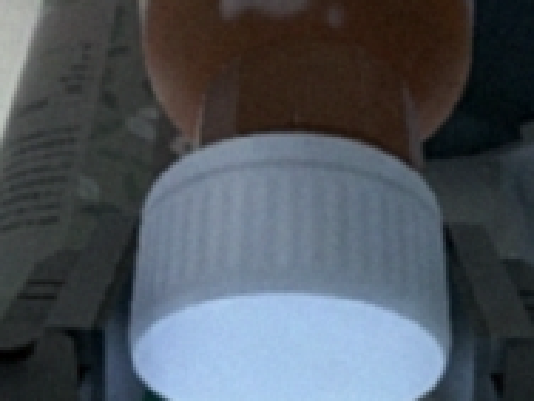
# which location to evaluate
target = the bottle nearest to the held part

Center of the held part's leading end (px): (292, 213)
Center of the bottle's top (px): (307, 208)
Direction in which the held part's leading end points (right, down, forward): [0.01, -0.74, 0.67]
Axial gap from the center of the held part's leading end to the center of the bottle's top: 5.7 mm
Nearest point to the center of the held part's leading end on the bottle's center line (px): (307, 241)
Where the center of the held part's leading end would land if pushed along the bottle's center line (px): (292, 180)
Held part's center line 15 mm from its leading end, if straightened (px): (290, 308)
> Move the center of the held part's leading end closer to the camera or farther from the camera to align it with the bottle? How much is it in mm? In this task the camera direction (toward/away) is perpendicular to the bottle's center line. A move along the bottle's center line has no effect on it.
5.5 mm farther
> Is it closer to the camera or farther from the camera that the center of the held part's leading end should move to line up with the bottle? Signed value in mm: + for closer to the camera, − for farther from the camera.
-5.5
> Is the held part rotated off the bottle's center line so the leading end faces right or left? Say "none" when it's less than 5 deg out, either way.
none
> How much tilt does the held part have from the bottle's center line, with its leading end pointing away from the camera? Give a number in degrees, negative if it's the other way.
-10
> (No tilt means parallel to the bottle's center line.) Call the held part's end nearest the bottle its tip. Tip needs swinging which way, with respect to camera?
Away from the camera.
